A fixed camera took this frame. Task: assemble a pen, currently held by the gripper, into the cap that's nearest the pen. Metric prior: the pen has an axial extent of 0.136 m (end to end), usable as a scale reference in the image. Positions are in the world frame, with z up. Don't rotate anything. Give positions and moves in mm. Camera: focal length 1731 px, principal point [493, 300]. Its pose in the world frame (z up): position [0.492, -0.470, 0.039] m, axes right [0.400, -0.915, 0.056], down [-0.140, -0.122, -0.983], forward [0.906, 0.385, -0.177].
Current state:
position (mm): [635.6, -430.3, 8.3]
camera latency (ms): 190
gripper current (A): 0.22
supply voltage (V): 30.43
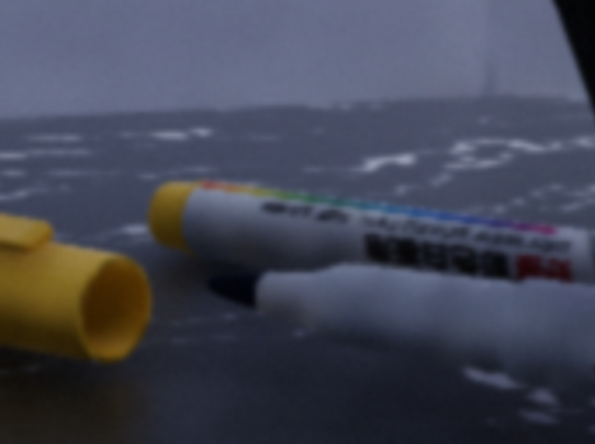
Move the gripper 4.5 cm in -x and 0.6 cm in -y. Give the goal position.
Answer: [590.6, -436.3, 8.3]
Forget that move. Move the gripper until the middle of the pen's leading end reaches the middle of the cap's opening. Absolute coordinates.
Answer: [625.7, -426.0, 6.5]
